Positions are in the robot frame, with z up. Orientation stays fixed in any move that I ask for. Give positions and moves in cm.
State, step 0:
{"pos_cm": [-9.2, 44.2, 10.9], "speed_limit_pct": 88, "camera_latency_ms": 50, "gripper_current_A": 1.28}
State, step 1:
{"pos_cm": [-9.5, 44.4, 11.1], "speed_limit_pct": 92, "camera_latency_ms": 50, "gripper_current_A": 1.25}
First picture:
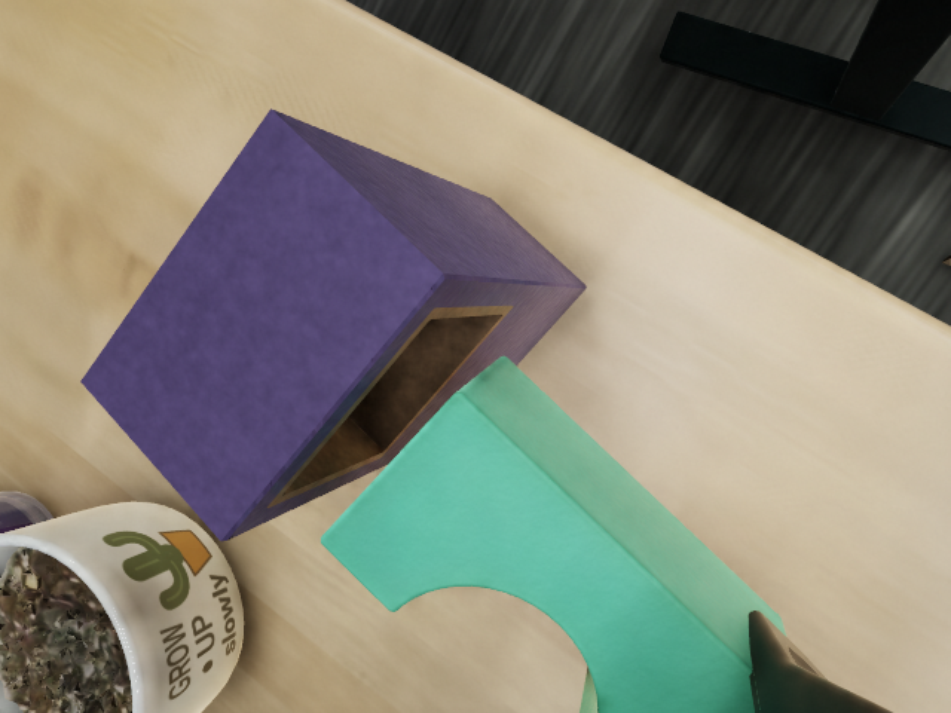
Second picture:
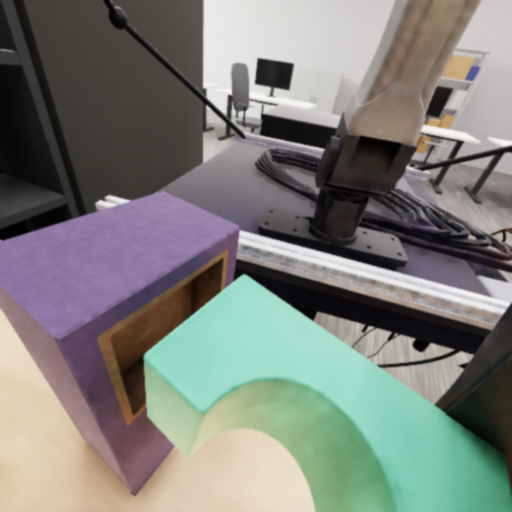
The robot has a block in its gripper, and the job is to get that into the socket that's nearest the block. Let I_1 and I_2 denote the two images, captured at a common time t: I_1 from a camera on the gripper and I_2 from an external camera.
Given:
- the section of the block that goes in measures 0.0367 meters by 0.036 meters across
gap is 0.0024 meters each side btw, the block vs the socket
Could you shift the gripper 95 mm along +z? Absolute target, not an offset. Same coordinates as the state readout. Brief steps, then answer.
Now at [-9.5, 44.4, 11.1]
Move by [0.0, 0.0, 9.5]
x: -9.5 + 0.0 = -9.5
y: 44.4 + 0.0 = 44.4
z: 11.1 + 9.5 = 20.6
So: [-9.5, 44.4, 20.6]
